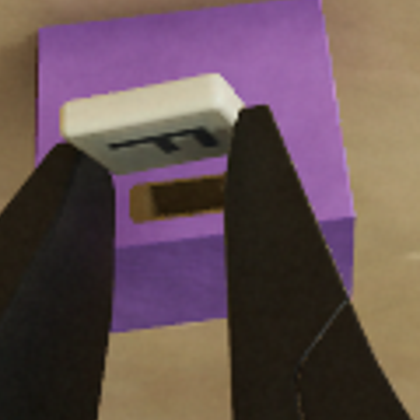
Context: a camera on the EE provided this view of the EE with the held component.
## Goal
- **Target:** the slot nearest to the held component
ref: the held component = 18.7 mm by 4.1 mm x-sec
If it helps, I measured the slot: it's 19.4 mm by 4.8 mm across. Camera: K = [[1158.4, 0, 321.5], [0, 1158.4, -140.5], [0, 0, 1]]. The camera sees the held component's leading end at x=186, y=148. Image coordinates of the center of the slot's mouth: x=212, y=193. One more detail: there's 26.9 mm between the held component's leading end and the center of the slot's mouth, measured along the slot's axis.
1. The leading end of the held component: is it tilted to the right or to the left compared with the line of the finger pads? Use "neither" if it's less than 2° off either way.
neither
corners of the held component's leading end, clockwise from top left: x=112, y=145, x=258, y=117, x=262, y=150, x=114, y=178
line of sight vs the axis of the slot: 24°

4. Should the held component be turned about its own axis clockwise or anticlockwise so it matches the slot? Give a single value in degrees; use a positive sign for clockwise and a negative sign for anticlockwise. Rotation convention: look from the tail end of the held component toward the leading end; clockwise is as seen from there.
-1
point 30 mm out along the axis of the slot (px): x=193, y=94
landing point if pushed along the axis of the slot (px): x=204, y=232

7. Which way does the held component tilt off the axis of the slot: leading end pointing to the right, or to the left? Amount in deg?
12° right

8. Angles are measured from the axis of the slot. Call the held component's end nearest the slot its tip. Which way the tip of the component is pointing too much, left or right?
It points too much to the right.
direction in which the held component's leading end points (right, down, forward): [0.18, 0.47, 0.86]

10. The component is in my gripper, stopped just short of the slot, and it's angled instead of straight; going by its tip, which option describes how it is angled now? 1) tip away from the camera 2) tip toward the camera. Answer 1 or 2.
1

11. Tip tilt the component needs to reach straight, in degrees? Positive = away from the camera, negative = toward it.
-7°

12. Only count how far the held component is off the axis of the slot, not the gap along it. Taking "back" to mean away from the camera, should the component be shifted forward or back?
back

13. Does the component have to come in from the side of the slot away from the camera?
No
